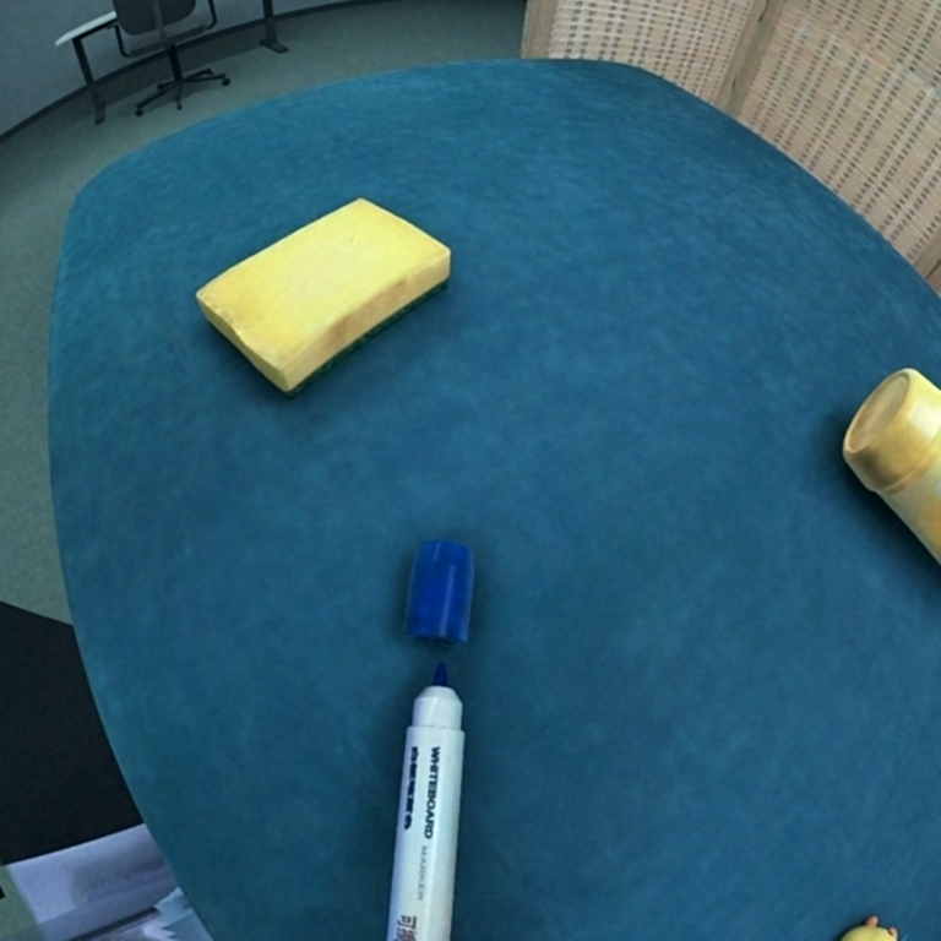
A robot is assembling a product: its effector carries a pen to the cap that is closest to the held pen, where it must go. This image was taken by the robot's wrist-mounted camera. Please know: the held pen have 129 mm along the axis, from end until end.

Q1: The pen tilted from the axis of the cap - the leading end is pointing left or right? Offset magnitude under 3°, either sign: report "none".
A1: none
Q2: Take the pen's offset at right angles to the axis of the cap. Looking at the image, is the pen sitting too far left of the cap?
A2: No
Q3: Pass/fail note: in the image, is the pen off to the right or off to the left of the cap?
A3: Off to the right
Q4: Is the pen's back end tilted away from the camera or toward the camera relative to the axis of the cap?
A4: toward
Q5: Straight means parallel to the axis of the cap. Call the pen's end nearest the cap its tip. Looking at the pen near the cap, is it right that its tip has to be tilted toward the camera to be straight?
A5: Yes
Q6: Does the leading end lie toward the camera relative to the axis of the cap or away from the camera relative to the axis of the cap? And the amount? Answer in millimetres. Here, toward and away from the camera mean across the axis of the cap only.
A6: Can't tell exactly from this view: somewhere between 8 mm toward and 11 mm away. I'd look again from closer, or from another side.
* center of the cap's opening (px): (434, 639)
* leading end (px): (441, 663)
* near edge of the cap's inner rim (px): (434, 637)
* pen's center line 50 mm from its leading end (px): (427, 835)
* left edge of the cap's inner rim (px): (411, 636)
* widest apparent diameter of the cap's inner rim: 46 px
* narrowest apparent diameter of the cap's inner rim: 4 px
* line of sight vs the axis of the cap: 85.2°
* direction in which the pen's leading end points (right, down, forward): [0.06, -0.76, 0.65]
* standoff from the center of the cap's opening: 7 mm
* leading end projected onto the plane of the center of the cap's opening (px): (444, 639)
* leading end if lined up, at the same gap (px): (431, 662)
